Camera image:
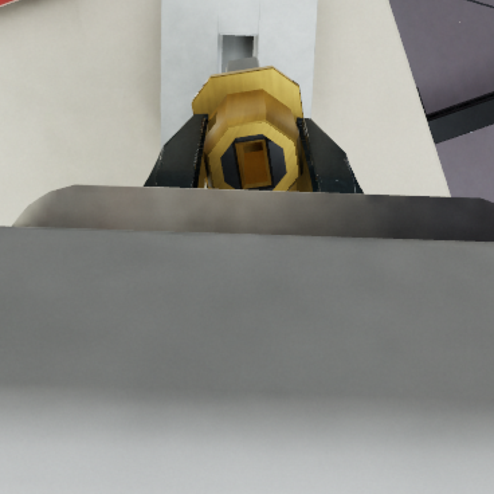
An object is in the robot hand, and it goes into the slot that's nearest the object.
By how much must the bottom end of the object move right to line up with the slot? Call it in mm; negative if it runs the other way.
-3.6
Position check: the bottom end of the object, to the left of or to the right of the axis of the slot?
Right
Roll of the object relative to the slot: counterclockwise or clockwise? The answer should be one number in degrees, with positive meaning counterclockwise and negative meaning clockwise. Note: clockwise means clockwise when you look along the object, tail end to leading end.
10.6
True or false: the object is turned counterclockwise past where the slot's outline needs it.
True
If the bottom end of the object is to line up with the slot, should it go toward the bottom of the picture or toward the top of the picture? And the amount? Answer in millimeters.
3.2 mm up
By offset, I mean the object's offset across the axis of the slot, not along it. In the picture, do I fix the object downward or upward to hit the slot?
Fix it upward in the picture.
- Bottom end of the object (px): [248, 98]
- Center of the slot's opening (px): [237, 75]
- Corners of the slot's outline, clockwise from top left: [218, 33], [257, 34], [254, 115], [216, 114]
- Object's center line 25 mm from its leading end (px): [250, 122]
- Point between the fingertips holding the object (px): [252, 121]
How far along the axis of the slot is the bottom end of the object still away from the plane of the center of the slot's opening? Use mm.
Unclear when looking along the axis: about 14 to 37 mm. A side view would help.
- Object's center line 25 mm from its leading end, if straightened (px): [249, 113]
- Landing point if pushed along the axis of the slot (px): [246, 83]
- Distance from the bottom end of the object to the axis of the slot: 4.8 mm
